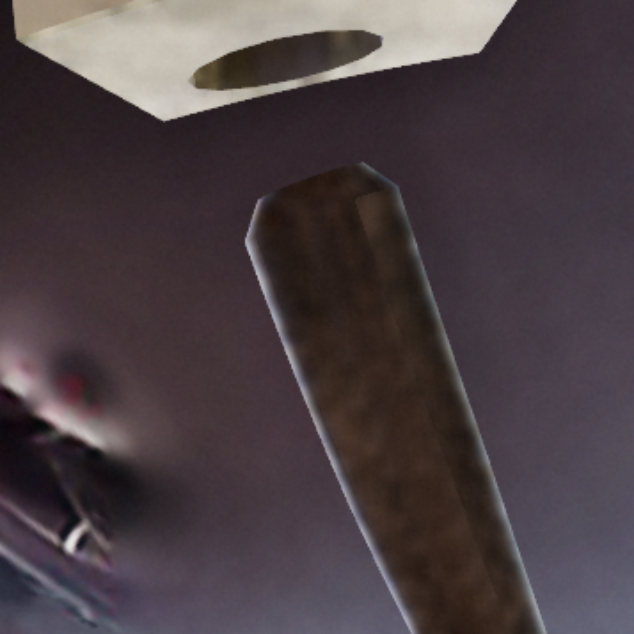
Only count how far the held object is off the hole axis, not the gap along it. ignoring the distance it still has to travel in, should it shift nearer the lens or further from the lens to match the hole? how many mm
nearer the lens, 12.5 mm

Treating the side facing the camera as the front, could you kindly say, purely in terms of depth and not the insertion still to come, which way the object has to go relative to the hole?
Toward the front

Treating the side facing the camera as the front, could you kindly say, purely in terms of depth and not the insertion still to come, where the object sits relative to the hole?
Behind it

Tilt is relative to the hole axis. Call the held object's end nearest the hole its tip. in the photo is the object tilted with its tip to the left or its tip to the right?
left

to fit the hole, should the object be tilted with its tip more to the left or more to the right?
right
